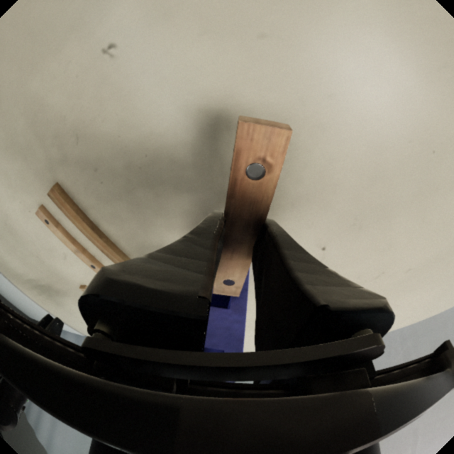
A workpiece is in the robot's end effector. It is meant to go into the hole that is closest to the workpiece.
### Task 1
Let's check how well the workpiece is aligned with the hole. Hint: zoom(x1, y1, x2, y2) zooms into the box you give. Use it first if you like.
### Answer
zoom(170, 250, 270, 350)
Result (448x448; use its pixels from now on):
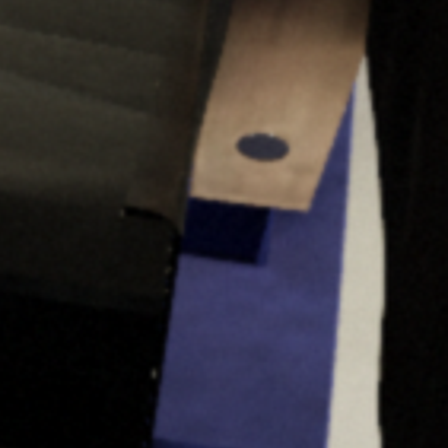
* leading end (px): (250,184)
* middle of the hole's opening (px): (193,216)
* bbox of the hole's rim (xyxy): [106, 167, 275, 267]
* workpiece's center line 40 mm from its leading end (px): (288,20)
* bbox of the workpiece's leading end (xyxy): [188, 155, 310, 212]
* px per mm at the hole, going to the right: 6.7
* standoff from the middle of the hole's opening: 2 mm
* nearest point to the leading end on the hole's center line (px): (193,210)
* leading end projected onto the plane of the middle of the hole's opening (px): (249,190)

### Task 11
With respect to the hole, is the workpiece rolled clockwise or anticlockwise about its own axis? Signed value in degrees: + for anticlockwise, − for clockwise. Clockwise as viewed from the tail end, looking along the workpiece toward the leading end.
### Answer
2

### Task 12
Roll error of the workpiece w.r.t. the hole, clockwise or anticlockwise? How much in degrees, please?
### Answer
anticlockwise, 2 degrees

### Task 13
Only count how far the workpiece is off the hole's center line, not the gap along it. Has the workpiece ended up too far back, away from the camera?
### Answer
Yes

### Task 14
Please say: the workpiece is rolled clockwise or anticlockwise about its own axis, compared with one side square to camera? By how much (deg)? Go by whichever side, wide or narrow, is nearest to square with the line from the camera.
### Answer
anticlockwise, 7 degrees
